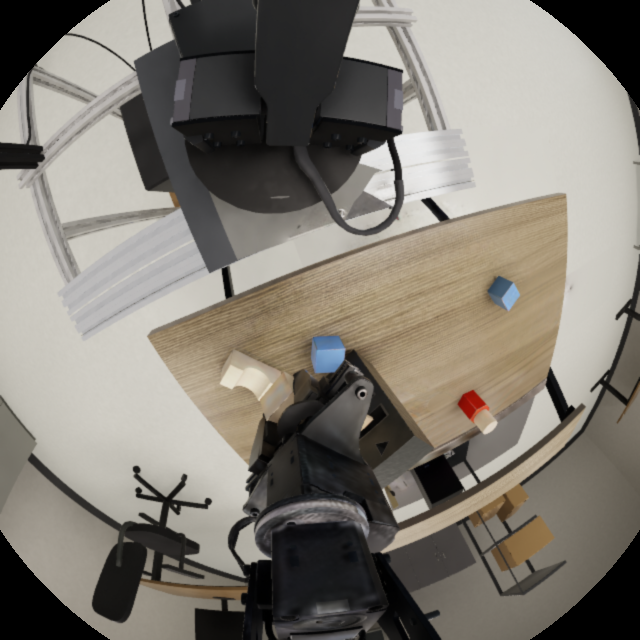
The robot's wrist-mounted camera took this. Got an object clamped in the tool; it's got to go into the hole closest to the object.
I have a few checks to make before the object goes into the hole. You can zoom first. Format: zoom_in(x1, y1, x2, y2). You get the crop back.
zoom_in(280, 370, 420, 510)
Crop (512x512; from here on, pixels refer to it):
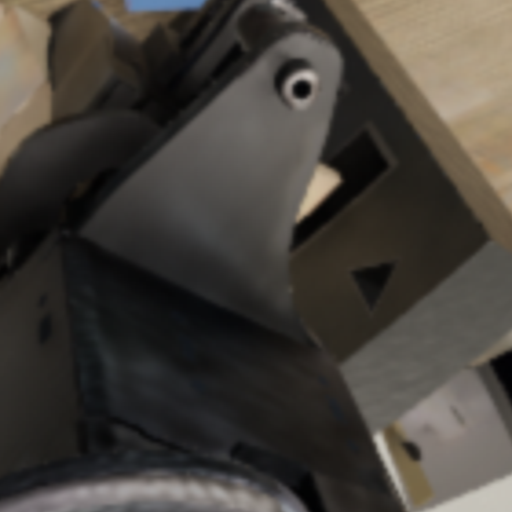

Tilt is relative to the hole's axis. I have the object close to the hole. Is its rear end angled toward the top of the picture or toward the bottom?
Bottom

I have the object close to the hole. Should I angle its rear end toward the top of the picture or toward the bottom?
Top

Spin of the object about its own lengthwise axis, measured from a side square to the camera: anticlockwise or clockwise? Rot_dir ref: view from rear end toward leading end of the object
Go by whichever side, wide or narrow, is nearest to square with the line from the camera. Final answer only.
clockwise

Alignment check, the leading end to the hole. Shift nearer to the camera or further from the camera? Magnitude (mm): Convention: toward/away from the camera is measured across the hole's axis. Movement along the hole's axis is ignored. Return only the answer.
1.0 mm further

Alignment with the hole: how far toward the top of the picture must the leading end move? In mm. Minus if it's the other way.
7.8

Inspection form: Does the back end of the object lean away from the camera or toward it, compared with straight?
The back end leans 5° toward the camera.

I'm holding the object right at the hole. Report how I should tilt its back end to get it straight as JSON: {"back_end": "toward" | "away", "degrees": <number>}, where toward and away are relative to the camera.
{"back_end": "away", "degrees": 5}

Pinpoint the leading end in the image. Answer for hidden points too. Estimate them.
[298, 216]

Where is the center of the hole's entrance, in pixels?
[325, 194]

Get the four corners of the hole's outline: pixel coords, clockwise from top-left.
[264, 218], [365, 128], [390, 167], [284, 260]

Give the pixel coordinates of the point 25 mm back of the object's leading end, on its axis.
[227, 192]

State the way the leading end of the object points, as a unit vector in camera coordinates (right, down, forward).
[0.71, 0.48, 0.51]

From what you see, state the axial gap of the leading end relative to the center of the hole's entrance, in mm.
4.9

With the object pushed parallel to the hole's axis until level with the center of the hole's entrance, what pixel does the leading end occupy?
[311, 223]
